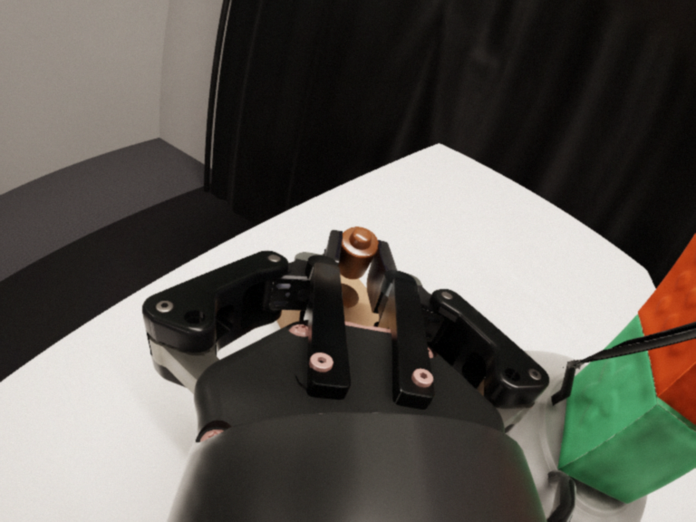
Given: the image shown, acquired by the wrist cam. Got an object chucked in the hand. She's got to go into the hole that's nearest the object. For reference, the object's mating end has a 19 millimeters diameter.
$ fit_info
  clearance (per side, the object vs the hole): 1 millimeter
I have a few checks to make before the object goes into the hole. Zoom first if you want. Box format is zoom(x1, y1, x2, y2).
zoom(290, 190, 430, 330)
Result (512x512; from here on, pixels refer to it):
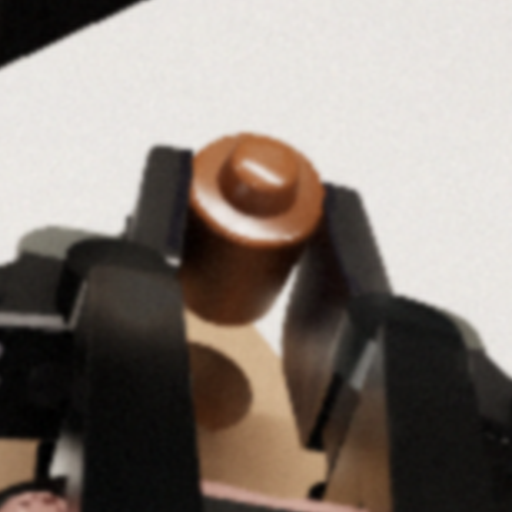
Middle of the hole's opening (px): [191, 384]
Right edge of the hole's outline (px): [251, 404]
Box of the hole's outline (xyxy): [128, 339, 252, 432]
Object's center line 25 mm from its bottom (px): [258, 182]
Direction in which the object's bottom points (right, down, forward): [-0.17, 0.55, 0.82]
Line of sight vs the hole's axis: 46 degrees
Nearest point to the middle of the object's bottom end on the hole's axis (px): [226, 280]
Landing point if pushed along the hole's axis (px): [190, 384]

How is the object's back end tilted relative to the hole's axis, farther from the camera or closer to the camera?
Closer

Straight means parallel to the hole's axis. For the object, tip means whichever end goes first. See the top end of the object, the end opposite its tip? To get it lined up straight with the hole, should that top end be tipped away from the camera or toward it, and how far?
Away from the camera, 17 degrees.
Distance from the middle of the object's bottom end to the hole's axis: 0.1 mm
